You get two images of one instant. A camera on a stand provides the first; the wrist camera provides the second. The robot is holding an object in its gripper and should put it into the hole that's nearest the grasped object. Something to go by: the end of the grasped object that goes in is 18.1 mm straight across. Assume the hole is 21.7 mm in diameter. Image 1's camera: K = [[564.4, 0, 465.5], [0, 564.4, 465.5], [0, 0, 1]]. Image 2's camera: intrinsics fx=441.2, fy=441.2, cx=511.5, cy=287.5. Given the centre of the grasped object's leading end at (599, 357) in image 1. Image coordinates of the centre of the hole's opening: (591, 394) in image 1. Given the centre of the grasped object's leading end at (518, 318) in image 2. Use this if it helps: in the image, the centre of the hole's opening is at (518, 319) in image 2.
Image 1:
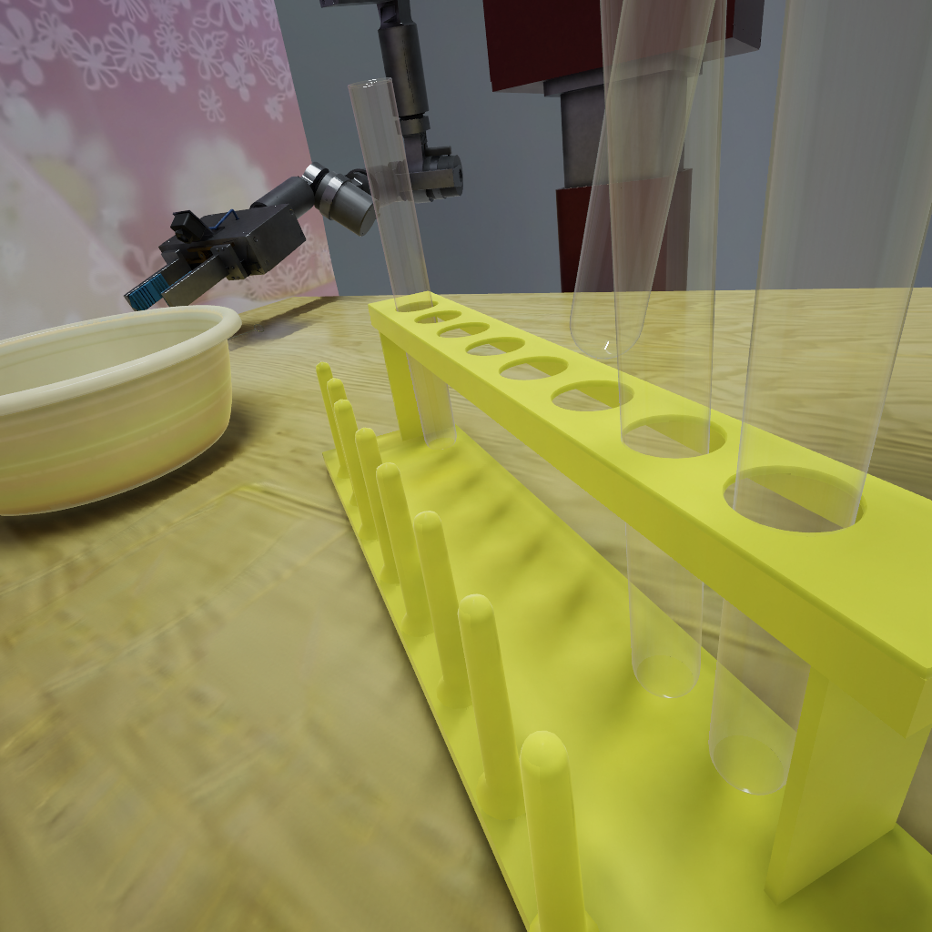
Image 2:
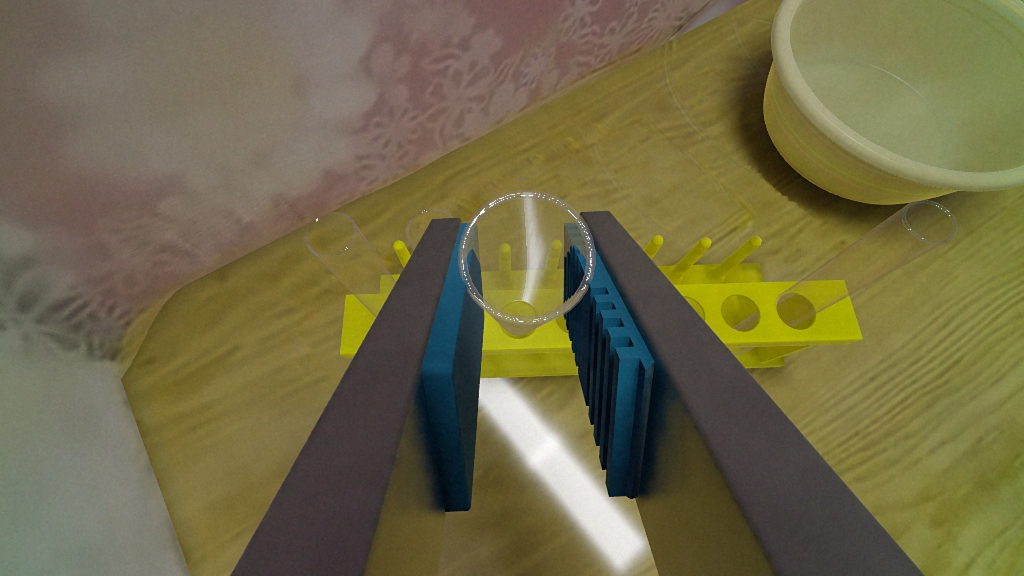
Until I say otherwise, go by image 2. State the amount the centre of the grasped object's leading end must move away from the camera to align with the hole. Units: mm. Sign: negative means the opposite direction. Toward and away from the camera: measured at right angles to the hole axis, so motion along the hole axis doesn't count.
2.2

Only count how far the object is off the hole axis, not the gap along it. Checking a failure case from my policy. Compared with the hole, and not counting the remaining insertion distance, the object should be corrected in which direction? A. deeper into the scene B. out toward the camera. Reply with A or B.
A

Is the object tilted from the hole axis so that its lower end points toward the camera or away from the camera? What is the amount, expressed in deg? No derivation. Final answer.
Away, 14 degrees

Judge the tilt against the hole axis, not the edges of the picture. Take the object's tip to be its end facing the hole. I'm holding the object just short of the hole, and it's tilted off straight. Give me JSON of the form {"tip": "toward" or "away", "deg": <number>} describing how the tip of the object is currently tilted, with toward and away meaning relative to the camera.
{"tip": "away", "deg": 14}
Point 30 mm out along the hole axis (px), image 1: (588, 281)
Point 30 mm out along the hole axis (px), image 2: (520, 302)
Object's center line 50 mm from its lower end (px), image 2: (518, 312)
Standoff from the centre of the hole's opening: 10.0 mm
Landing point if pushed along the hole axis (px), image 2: (517, 323)
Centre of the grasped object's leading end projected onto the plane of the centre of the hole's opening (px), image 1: (600, 393)
